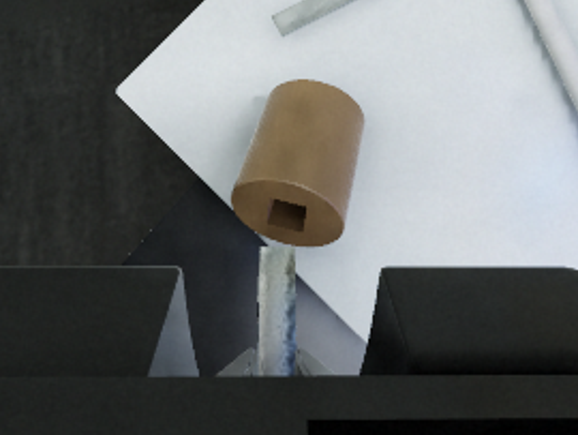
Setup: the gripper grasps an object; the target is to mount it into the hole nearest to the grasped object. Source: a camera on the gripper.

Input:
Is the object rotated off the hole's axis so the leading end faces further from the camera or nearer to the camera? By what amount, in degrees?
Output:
Nearer, 2°
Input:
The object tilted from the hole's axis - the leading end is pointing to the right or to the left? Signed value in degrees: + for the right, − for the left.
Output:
-15
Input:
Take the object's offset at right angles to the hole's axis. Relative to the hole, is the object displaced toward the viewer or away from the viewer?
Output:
Toward the viewer
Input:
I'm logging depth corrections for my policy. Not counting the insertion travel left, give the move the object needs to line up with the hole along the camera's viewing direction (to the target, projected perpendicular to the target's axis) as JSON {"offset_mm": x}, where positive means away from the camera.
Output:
{"offset_mm": 2.6}
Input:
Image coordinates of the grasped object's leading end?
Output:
(276, 256)
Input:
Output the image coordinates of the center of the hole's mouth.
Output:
(286, 215)
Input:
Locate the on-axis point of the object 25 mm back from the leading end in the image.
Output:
(275, 352)
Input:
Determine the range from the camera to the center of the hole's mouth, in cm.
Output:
18.7 cm
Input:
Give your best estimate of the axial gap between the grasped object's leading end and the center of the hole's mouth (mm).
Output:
14.5 mm
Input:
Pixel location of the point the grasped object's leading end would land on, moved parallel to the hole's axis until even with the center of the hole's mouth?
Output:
(288, 212)
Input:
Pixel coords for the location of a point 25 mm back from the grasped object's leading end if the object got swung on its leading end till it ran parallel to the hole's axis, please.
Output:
(250, 346)
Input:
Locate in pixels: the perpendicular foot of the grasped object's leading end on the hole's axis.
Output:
(273, 259)
